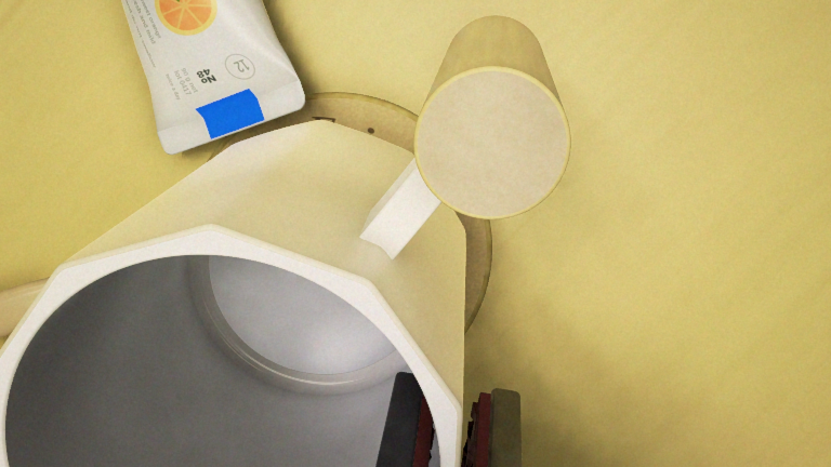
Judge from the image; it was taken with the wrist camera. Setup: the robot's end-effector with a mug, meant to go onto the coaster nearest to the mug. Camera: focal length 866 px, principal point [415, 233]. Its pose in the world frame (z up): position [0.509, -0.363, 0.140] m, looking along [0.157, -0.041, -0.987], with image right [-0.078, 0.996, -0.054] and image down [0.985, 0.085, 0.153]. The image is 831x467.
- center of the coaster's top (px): [336, 249]
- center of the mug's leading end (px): [322, 266]
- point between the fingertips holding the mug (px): [451, 416]
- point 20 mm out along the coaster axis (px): [326, 261]
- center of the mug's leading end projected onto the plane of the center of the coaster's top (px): [336, 248]
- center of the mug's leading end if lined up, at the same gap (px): [321, 267]
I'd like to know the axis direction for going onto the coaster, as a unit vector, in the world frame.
[0.00, 0.00, -1.00]
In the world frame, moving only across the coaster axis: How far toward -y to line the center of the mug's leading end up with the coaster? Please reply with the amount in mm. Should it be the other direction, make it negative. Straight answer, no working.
0
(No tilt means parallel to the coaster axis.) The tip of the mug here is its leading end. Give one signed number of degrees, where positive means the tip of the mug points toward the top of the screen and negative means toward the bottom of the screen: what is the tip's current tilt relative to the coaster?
8
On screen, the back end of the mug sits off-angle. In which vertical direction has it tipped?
Down
